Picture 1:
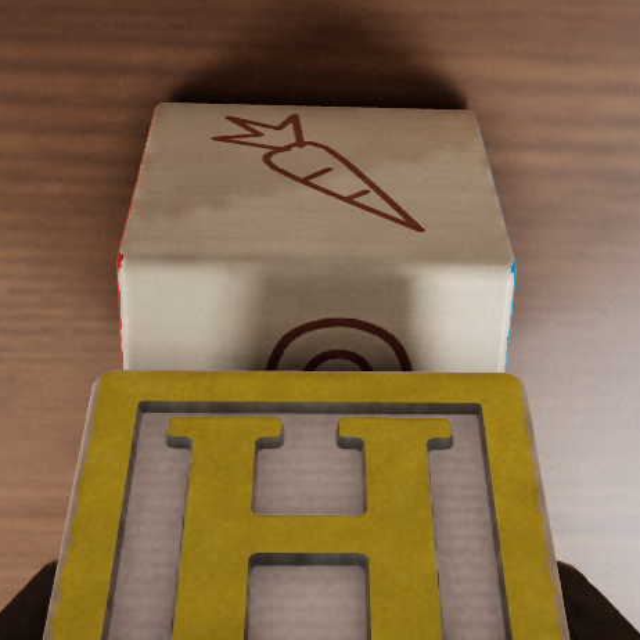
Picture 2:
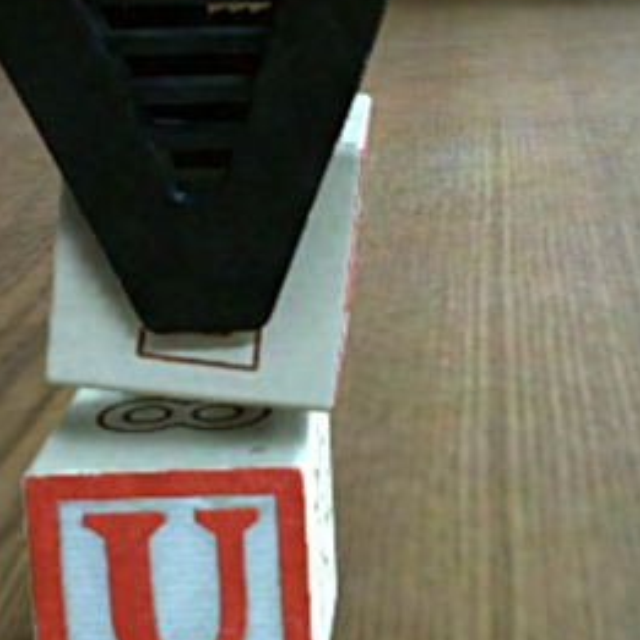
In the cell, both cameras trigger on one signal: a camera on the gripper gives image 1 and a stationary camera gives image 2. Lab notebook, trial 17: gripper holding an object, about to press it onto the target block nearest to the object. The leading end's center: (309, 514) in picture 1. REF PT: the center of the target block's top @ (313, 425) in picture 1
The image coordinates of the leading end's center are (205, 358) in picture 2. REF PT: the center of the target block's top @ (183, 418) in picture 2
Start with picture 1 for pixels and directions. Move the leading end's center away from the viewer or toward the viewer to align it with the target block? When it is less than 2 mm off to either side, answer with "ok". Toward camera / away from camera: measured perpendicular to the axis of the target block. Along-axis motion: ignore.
toward

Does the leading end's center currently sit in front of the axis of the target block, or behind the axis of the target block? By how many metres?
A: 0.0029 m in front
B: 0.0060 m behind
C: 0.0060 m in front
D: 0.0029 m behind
D

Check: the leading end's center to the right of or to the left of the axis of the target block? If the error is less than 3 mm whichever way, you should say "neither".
neither

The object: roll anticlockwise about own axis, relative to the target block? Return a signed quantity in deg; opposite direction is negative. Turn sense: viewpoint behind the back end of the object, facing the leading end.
1

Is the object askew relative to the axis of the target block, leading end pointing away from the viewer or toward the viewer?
toward

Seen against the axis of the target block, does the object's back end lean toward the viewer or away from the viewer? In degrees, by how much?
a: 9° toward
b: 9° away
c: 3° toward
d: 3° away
b

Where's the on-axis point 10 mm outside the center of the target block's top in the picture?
(313, 509)

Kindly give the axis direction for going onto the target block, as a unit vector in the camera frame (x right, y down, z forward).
[-0.03, -0.46, 0.89]

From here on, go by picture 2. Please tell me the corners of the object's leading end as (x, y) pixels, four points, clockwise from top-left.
(92, 304), (345, 332), (333, 418), (42, 388)

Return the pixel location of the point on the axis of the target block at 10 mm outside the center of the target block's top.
(178, 334)

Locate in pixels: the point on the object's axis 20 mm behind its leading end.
(222, 185)

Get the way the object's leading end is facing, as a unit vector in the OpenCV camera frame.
[-0.13, 0.97, 0.21]

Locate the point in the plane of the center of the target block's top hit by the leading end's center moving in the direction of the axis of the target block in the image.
(209, 418)

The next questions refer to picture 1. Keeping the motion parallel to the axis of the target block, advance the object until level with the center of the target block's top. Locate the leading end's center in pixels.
(309, 455)

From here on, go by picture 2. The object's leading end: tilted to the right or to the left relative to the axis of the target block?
left

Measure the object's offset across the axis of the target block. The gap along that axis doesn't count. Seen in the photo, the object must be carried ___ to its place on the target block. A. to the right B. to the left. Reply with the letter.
B

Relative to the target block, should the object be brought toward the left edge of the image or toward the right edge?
It should be brought toward the left edge.
